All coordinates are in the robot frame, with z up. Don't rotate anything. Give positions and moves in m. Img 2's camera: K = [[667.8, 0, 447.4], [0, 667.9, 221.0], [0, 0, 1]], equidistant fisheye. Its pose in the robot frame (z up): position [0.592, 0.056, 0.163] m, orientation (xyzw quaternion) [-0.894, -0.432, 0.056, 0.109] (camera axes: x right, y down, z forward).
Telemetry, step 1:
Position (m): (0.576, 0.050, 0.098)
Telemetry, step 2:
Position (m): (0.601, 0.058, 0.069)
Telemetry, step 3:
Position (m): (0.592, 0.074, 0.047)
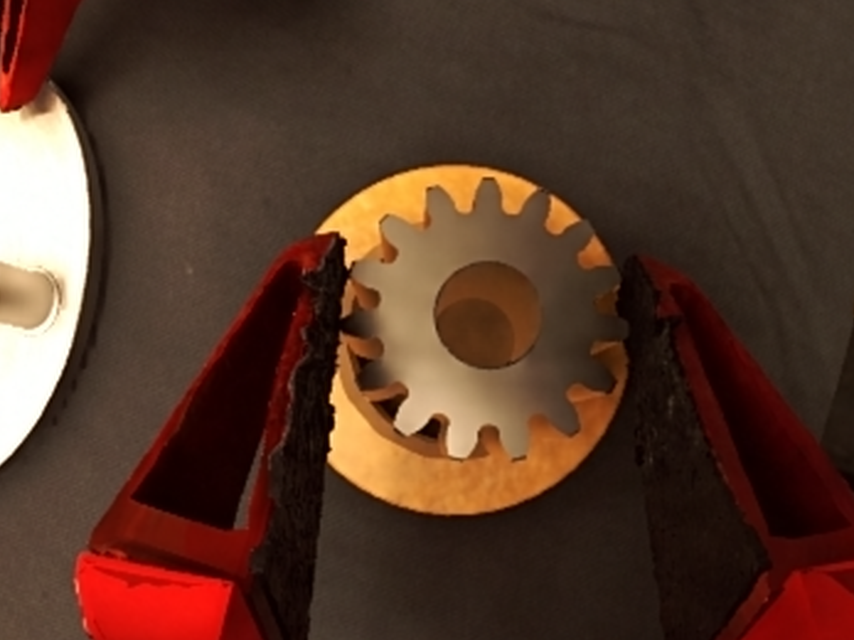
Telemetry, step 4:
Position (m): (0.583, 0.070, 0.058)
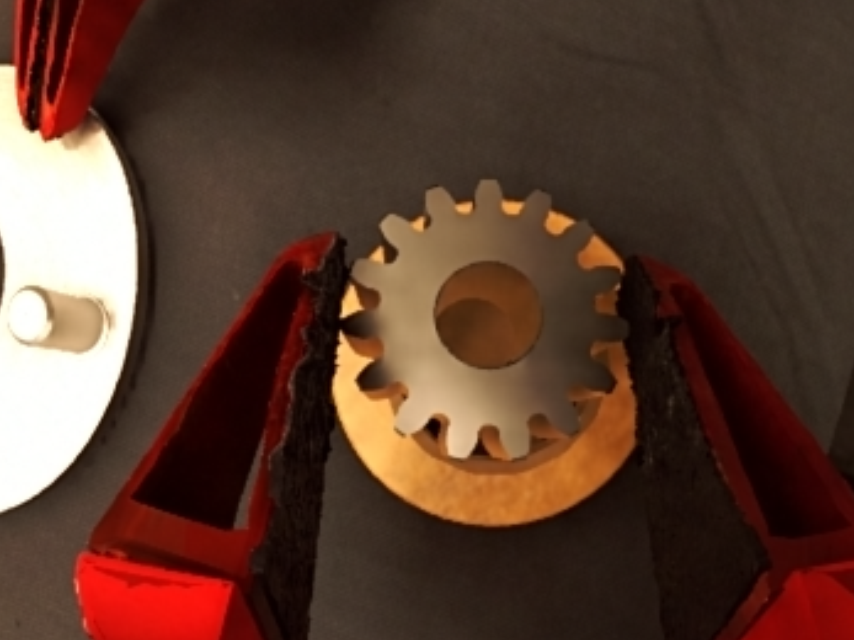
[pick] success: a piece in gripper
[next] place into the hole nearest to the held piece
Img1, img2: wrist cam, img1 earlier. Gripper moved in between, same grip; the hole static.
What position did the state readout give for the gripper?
(0.583, 0.070, 0.058)
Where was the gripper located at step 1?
(0.576, 0.050, 0.098)
